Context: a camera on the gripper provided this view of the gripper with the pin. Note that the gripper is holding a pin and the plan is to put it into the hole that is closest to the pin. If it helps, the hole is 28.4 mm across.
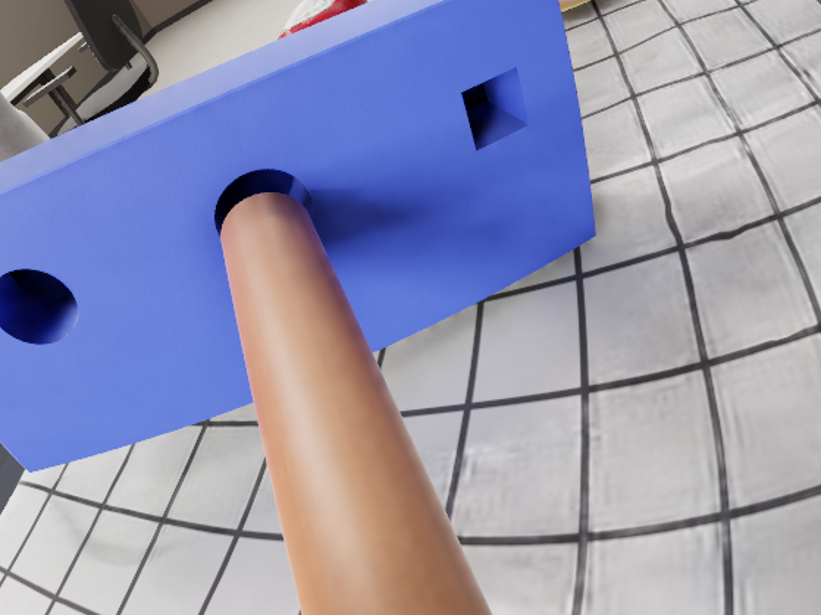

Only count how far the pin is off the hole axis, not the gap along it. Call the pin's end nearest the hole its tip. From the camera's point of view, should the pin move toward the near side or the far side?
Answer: Toward the near side.
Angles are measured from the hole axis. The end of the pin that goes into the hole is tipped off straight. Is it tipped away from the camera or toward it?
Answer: toward
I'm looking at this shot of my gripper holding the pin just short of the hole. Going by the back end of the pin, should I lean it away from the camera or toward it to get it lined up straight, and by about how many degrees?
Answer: Toward the camera, 4°
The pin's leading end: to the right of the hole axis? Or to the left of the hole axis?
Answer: Left
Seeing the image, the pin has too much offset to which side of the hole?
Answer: The left
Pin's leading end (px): [265, 230]
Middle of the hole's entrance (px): [264, 215]
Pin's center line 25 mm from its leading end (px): [282, 282]
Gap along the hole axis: 2.5 mm
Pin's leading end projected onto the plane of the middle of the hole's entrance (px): [264, 226]
